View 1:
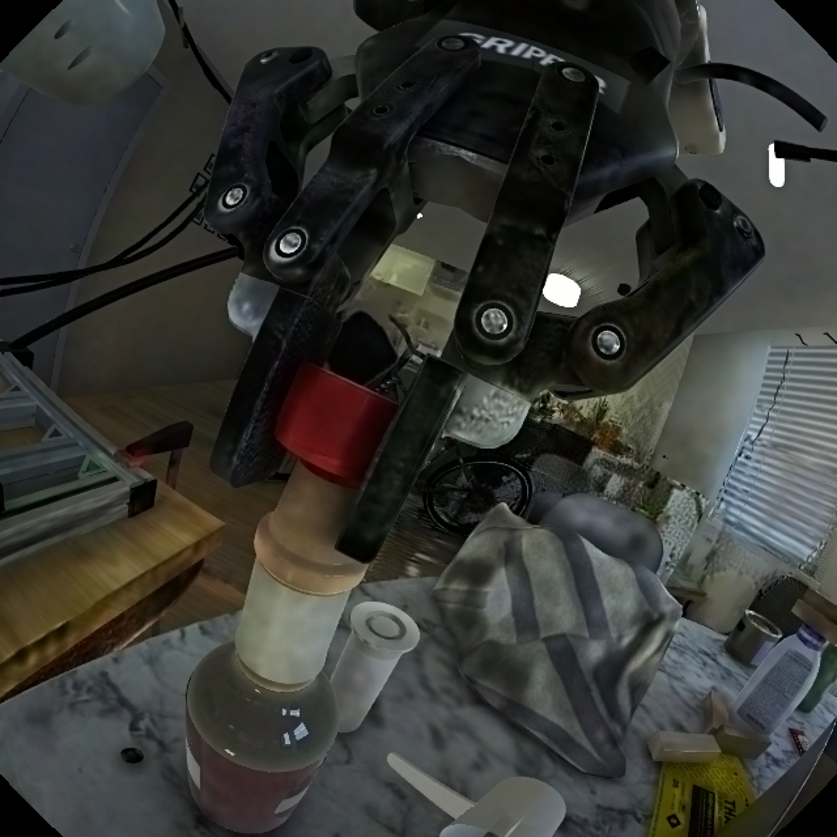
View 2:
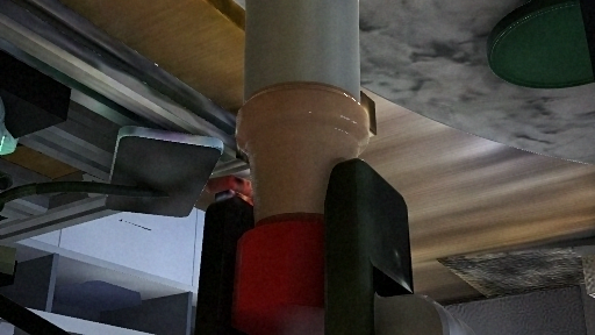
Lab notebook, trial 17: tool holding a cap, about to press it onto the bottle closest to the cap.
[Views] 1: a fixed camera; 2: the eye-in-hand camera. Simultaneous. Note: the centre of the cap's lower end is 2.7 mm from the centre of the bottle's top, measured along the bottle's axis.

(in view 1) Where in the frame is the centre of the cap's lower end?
[328, 455]

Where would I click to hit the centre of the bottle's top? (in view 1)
[339, 468]

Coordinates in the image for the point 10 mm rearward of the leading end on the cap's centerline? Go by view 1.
[348, 409]

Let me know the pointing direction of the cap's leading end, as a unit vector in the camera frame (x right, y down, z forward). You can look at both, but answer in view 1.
[-0.42, 0.91, 0.03]

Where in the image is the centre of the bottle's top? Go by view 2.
[301, 228]

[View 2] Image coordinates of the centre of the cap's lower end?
[299, 248]

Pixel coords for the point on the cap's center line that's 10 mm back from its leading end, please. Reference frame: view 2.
[298, 298]

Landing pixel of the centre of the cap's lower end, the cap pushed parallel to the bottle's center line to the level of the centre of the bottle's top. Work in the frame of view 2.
[299, 234]

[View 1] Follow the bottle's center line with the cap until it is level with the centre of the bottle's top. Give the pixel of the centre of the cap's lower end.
[324, 467]

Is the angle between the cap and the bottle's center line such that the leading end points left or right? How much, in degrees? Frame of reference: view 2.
1° right

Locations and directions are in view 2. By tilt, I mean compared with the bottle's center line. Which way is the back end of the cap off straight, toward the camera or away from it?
Toward the camera, by 7°.

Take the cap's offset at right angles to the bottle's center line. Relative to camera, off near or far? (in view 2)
Far
